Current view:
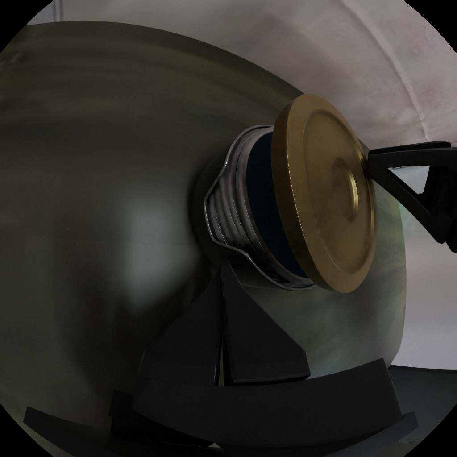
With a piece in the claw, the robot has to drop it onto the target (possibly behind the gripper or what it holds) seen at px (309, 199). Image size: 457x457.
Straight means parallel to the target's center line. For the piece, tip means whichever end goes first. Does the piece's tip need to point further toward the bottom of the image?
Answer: Yes
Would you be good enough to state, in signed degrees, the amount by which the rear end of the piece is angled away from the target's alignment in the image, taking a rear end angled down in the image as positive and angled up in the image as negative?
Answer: +7°
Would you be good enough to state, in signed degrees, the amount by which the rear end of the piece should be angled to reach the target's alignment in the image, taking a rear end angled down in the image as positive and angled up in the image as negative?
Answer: -7°
